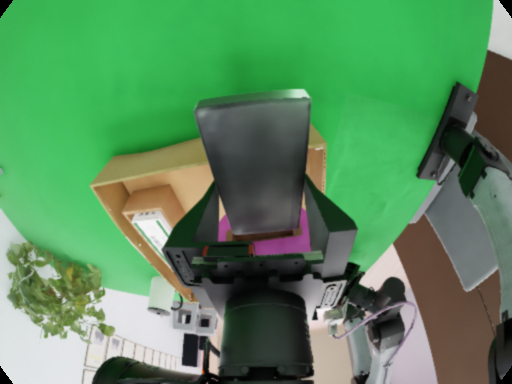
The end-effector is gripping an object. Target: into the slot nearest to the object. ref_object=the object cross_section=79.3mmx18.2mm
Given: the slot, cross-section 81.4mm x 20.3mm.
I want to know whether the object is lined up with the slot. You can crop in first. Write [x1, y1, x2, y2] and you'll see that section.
[140, 40, 410, 310]
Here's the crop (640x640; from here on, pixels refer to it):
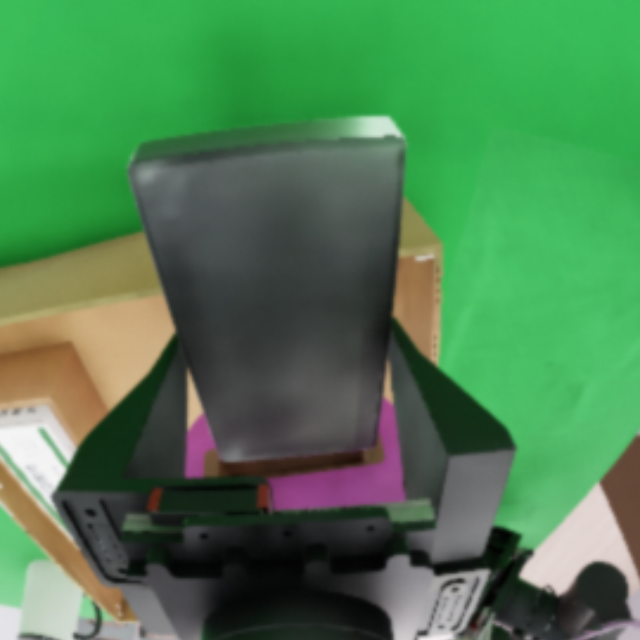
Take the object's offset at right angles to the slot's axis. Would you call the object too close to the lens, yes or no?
Yes
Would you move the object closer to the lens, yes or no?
No
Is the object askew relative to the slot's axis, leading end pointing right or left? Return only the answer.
left
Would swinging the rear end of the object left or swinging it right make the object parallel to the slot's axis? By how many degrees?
left, 2°
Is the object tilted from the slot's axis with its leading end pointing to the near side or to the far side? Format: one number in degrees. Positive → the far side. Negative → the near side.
7
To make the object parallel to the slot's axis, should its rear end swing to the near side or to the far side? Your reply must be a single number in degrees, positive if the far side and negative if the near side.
7
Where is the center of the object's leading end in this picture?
(297,443)
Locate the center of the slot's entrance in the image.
(292,457)
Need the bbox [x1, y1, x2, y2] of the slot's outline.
[218, 432, 369, 481]
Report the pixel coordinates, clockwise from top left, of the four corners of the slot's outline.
(219,451), (363,432), (369,461), (218,481)
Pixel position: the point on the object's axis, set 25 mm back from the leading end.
(294,415)
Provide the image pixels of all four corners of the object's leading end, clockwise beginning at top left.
(222,435), (370,421), (375,450), (222,464)
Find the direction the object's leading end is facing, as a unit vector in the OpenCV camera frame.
[0.09, 0.65, 0.75]
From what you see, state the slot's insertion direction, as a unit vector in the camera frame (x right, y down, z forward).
[0.14, 0.73, 0.67]
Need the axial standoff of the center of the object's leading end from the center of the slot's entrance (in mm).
18.5 mm
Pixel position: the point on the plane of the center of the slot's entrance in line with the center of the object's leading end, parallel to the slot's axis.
(301,464)
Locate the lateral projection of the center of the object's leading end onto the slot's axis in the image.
(288,436)
